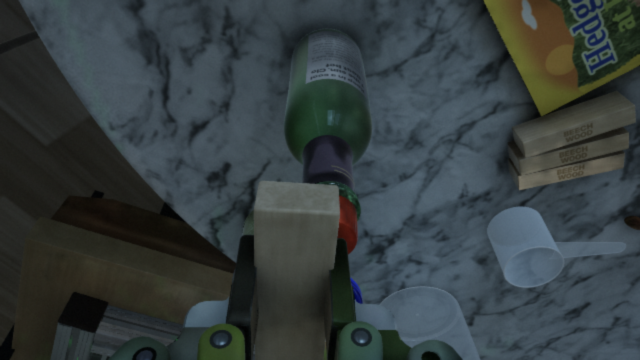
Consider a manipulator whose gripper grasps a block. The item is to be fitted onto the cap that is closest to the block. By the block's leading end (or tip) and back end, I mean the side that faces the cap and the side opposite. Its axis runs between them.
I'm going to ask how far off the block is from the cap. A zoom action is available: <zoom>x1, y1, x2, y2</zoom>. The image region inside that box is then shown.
<zoom>180, 100, 410, 330</zoom>
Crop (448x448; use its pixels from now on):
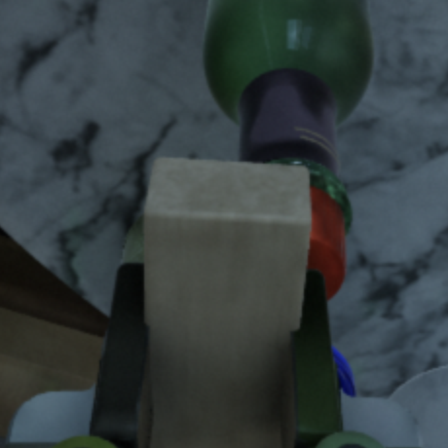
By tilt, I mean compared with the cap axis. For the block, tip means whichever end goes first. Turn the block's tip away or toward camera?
toward
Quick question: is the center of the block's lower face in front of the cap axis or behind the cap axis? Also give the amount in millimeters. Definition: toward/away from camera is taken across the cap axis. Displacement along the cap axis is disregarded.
in front, 7.8 mm
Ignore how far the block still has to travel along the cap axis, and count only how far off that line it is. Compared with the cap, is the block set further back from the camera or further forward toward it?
Further forward
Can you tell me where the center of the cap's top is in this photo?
(291, 274)
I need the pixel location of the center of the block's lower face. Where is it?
(222, 327)
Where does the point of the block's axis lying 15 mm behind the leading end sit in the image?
(220, 389)
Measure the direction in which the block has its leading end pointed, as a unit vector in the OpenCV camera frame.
[-0.02, -0.56, 0.83]
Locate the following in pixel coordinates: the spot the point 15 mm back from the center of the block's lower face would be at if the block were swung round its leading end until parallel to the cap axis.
(219, 392)
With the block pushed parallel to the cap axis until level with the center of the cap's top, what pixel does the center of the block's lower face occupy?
(227, 245)
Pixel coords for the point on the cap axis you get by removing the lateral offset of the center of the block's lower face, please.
(292, 357)
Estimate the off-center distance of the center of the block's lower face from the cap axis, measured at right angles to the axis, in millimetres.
15.2 mm
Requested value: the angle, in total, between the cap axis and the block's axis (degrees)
3°
